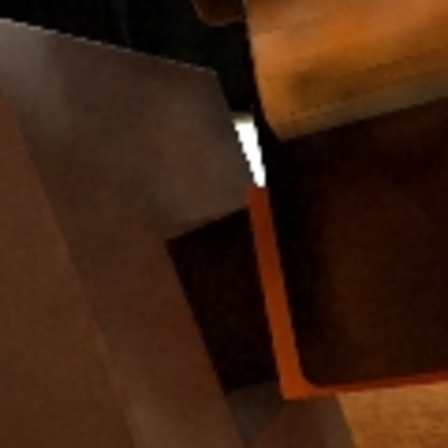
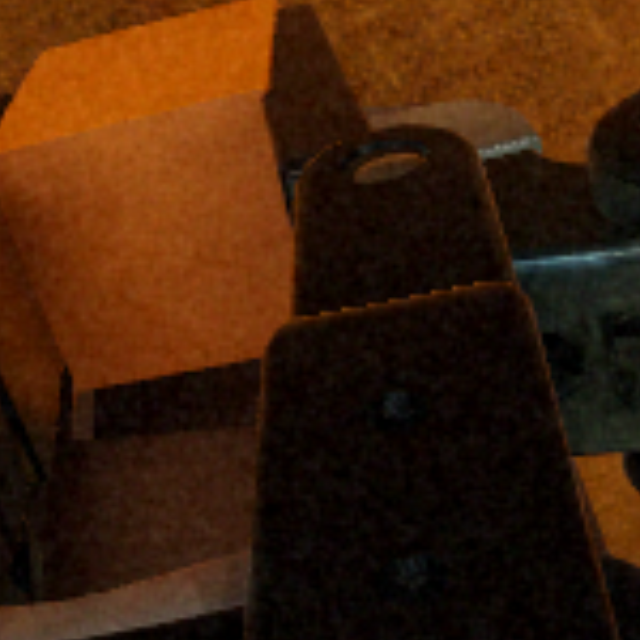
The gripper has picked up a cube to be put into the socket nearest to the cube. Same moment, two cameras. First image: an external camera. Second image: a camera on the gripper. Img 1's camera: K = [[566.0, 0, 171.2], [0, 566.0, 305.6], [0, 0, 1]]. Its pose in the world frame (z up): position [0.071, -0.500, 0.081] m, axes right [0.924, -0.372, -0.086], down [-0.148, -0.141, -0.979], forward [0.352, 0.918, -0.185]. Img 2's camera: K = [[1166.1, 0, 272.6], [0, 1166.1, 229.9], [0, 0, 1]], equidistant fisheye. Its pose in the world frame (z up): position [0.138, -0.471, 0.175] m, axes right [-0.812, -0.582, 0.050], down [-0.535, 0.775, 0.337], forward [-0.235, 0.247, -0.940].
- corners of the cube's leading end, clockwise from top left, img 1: (244, 188), (276, 204), (303, 361), (282, 400)
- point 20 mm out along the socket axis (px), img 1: (387, 268)
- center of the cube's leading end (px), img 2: (214, 295)
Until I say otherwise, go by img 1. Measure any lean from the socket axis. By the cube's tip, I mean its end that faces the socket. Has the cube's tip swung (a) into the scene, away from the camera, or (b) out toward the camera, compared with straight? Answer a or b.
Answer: b
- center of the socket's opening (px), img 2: (213, 326)
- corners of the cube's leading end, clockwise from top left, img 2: (114, 257), (334, 209), (339, 343), (77, 393)
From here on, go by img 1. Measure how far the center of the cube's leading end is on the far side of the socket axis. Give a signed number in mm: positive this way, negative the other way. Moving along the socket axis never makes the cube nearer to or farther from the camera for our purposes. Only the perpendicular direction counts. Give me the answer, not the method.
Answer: -0.5
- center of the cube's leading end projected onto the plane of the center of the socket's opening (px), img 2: (217, 338)
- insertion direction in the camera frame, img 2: [0.02, 0.79, 0.61]
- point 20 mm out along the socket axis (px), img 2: (201, 168)
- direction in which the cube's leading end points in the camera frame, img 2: [0.25, 0.85, 0.47]
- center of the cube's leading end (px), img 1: (278, 288)
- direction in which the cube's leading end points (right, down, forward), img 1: [-0.93, 0.16, 0.33]
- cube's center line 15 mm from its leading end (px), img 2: (170, 164)
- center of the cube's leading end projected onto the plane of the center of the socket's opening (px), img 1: (242, 300)
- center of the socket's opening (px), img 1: (247, 311)
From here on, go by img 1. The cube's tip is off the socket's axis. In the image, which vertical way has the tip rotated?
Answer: Up
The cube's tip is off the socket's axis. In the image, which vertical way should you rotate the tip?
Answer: Down
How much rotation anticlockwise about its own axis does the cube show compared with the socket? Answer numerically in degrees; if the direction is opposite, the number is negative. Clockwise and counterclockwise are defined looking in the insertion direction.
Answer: -6
